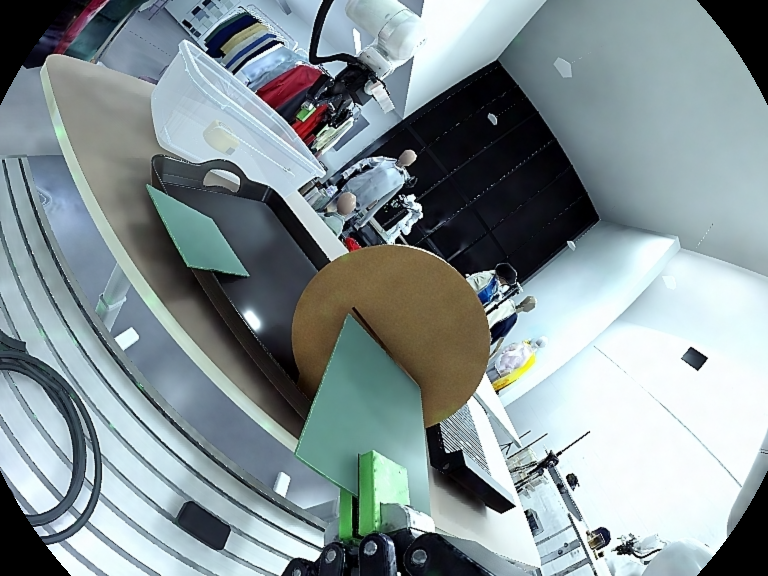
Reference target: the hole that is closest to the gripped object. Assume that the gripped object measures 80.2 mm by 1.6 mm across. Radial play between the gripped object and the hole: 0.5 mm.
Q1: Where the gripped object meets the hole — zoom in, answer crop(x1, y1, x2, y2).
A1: crop(240, 260, 490, 510)
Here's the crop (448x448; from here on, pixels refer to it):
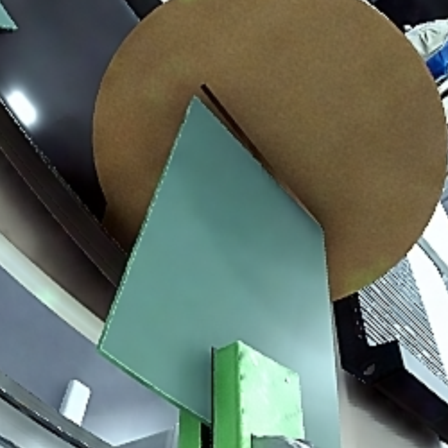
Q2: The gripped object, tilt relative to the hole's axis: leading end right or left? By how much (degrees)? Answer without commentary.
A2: 7 degrees left
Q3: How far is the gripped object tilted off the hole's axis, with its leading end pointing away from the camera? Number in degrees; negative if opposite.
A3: -8
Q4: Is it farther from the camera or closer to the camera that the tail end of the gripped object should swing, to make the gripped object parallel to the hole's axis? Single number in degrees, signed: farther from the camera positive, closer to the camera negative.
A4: -8
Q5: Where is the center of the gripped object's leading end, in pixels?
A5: [261, 168]
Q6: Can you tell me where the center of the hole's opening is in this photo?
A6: [263, 161]
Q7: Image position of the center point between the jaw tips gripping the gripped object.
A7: [239, 367]
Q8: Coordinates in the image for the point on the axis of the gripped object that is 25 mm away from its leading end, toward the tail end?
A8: [258, 203]
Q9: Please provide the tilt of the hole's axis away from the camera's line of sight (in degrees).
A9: 22
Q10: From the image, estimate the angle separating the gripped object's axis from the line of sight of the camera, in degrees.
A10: 31
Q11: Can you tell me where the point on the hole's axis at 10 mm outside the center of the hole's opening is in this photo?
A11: [260, 170]
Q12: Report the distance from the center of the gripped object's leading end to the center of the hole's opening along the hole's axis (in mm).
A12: 8.0
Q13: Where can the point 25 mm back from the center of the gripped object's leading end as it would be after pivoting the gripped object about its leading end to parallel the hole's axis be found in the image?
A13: [252, 193]
